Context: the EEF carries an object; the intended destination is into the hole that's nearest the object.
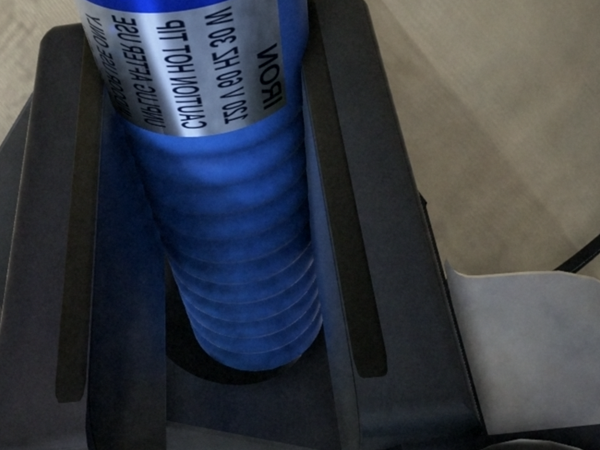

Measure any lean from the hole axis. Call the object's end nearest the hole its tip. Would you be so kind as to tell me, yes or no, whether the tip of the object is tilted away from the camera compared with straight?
Yes
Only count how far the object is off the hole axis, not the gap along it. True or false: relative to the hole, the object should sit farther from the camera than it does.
True
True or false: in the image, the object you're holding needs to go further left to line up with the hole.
True
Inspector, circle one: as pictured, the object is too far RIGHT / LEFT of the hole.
Right
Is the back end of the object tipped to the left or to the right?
left
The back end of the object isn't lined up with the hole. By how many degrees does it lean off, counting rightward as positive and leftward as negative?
-16°
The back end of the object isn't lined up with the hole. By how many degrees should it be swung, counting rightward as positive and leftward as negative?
+16°
